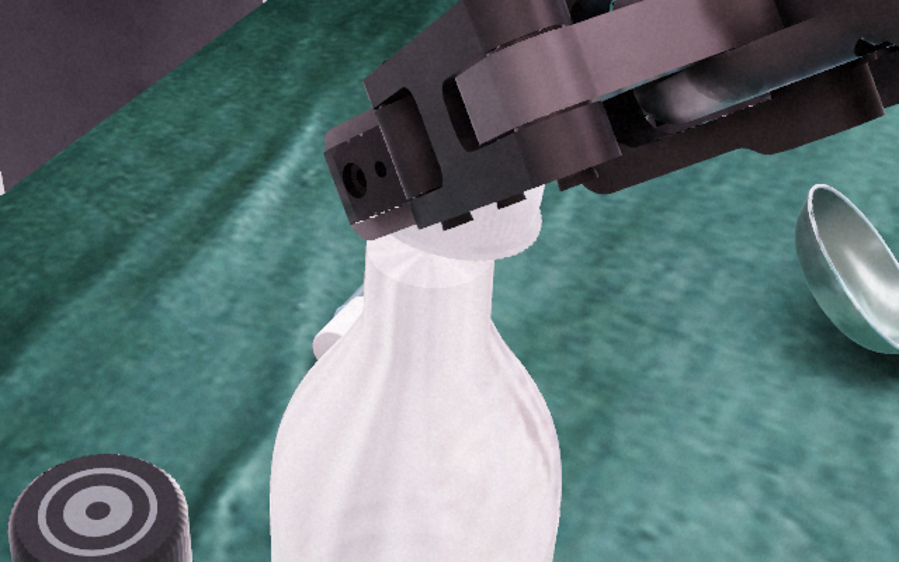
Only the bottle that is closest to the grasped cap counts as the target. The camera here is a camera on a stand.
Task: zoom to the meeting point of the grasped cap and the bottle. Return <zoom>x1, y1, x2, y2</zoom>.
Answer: <zoom>290, 90, 600, 400</zoom>
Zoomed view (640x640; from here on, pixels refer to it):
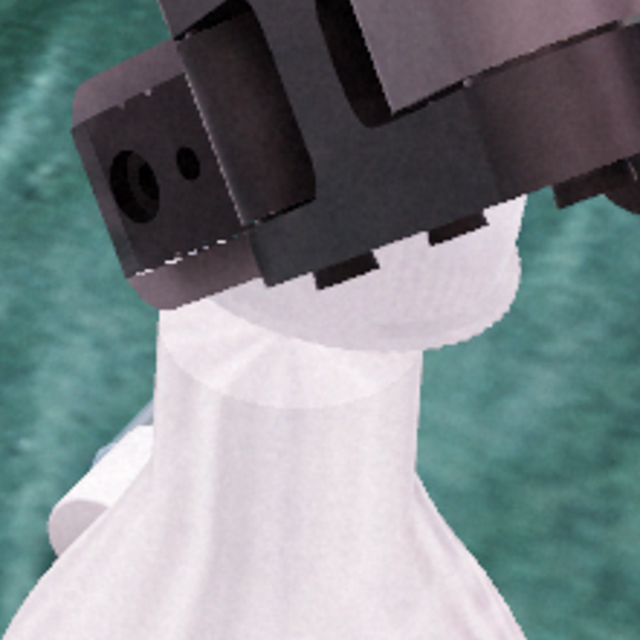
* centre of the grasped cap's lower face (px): [338, 248]
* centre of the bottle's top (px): [291, 322]
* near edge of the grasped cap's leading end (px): [336, 349]
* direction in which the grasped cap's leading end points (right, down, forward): [-0.18, 0.81, 0.56]
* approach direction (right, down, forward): [-0.05, 0.78, 0.63]
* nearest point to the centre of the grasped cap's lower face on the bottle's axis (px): [296, 225]
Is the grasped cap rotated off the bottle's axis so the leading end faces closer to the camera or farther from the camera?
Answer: closer
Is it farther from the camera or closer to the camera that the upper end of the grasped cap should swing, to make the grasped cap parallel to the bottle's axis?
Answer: closer
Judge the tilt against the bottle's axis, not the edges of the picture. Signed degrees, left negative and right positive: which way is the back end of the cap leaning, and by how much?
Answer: +7°
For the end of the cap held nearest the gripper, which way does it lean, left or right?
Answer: right
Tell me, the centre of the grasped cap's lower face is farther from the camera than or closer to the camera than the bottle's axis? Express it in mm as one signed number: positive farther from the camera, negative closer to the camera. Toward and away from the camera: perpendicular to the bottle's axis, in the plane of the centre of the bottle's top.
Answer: -3
